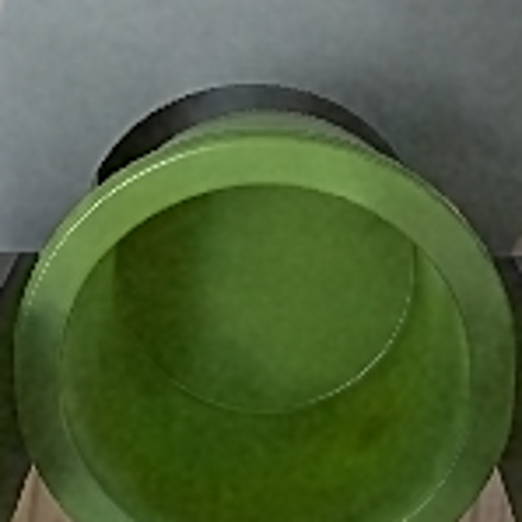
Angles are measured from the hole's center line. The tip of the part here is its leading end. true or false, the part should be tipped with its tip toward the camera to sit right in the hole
true
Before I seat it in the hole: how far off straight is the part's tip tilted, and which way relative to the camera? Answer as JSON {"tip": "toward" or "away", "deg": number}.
{"tip": "away", "deg": 10}
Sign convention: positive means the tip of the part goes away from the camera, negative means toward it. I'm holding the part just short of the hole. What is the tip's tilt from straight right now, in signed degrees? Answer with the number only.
10
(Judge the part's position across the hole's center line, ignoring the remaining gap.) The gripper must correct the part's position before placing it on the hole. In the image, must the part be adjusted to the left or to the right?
To the left
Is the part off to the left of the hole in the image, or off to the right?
It's off to the right.
